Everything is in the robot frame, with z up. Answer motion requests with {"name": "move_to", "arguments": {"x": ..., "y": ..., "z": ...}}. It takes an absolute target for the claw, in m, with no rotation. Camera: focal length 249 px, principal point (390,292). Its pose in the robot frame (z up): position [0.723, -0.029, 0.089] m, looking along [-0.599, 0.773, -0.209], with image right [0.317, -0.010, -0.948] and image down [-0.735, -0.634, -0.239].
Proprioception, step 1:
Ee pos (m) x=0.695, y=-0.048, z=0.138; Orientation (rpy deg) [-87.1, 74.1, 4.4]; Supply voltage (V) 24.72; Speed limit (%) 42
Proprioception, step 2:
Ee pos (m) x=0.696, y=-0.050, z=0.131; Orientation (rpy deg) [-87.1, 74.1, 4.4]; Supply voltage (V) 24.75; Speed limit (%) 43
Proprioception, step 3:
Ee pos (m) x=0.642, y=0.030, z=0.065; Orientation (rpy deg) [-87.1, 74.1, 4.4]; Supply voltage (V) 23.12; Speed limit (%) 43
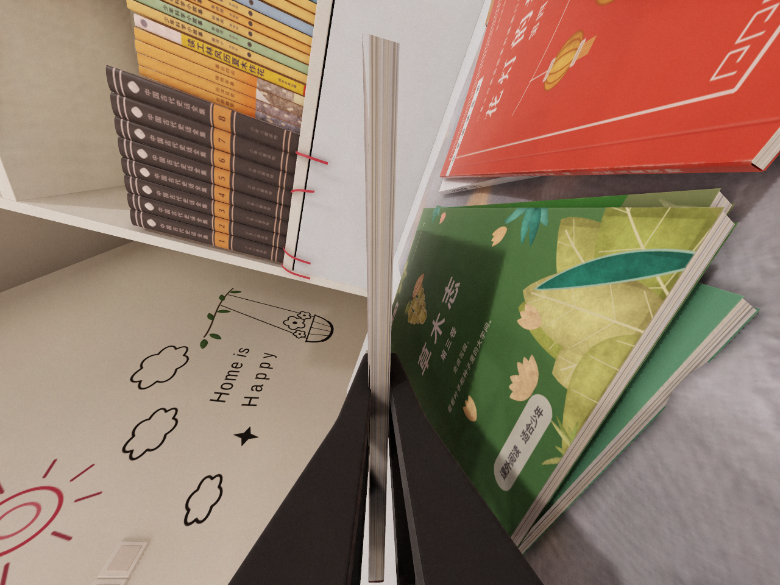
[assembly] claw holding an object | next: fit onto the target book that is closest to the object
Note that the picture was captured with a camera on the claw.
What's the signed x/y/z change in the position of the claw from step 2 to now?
x=-0.054, y=0.080, z=-0.066
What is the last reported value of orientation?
[-87.1, 74.1, 4.4]
